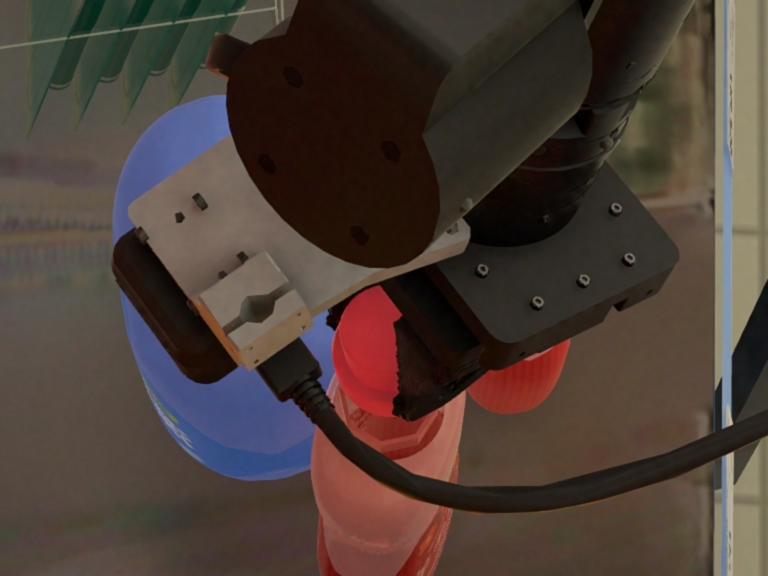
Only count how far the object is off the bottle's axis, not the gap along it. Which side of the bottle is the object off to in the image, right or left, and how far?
Right, 1.7 mm
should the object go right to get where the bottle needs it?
no
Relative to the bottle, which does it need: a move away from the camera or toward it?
toward
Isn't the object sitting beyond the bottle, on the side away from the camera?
Yes
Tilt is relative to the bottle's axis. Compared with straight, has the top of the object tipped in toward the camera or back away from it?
It has tipped 2 degrees back away from the camera.
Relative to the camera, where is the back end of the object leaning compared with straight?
Away from the camera
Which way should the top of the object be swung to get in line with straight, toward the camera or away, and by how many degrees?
Toward the camera, 2°
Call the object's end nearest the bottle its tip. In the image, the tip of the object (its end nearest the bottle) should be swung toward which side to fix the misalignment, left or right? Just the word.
left
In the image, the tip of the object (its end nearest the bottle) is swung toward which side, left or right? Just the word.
right
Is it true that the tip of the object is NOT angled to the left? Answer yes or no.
yes
